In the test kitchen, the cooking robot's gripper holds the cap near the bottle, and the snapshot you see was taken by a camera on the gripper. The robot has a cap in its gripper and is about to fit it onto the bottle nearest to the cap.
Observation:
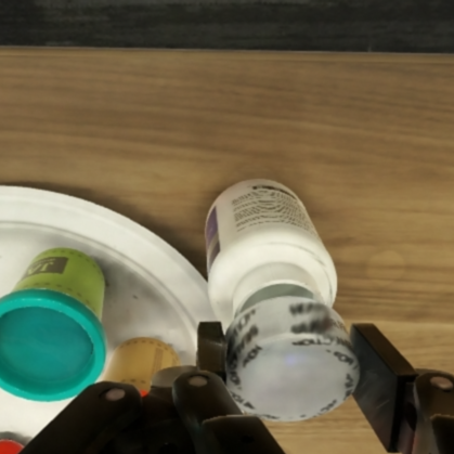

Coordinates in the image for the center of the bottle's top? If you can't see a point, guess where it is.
[281, 321]

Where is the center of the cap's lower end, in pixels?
[283, 338]

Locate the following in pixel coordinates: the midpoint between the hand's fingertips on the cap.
[283, 347]

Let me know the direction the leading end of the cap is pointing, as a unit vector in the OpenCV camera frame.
[-0.01, -0.62, 0.79]

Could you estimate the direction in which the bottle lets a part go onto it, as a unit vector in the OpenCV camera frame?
[0.01, -0.44, 0.90]

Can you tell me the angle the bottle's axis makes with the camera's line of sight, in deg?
34

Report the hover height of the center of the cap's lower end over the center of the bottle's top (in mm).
6.1

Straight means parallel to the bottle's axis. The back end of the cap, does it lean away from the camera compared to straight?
Yes

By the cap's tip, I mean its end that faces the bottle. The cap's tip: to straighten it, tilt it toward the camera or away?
Away, by 12°.

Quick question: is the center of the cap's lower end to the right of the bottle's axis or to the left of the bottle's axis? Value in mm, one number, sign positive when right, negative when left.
-0.6

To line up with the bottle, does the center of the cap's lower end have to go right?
Yes

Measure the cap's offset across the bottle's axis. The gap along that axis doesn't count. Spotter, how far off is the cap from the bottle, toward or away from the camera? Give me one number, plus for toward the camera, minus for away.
-2.1 mm
